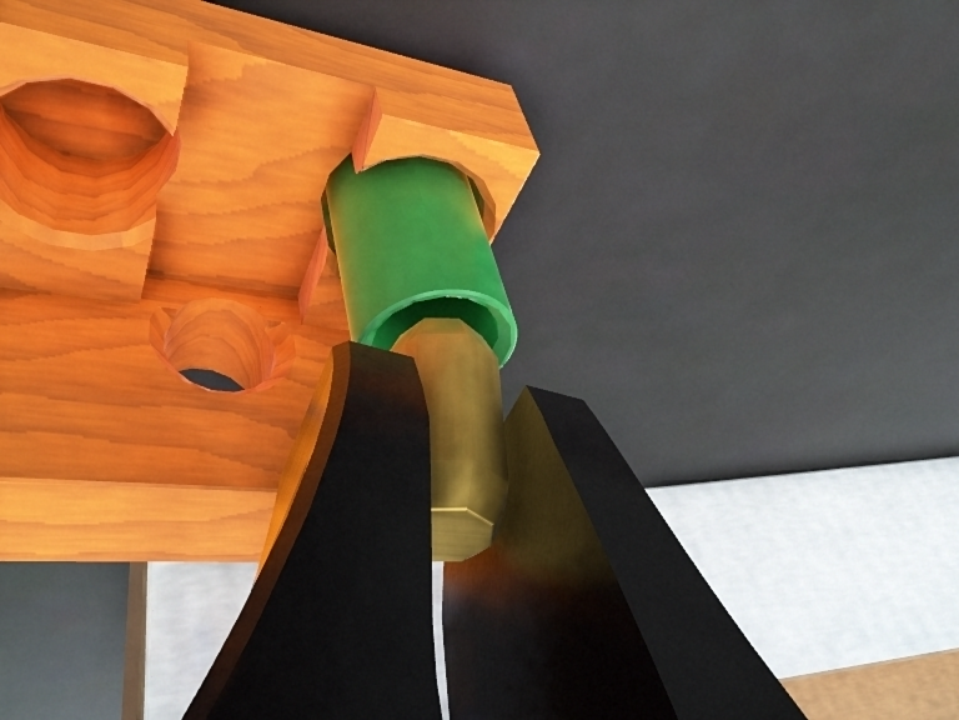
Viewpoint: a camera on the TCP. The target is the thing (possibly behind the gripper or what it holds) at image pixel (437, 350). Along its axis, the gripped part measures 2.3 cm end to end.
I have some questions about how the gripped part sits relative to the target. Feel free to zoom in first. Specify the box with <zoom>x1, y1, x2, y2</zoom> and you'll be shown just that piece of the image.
<zoom>260, 250, 690, 680</zoom>
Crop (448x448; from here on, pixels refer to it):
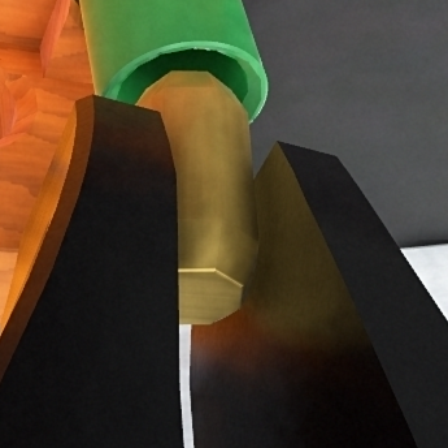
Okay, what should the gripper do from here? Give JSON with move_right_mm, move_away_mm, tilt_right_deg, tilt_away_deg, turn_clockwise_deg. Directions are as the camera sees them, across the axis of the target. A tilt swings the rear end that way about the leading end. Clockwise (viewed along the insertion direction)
{"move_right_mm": -0.5, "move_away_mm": 4.6, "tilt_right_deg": 9, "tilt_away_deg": 6, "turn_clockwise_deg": 0}
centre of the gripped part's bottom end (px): (188, 99)
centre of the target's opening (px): (184, 104)
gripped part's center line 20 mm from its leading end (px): (192, 269)
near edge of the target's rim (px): (172, 55)
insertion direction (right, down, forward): [-0.22, -0.75, 0.62]
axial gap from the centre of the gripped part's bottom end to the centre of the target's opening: 3.3 mm
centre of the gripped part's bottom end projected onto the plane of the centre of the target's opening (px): (182, 75)
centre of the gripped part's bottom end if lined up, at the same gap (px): (190, 128)
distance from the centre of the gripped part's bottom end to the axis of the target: 4.6 mm
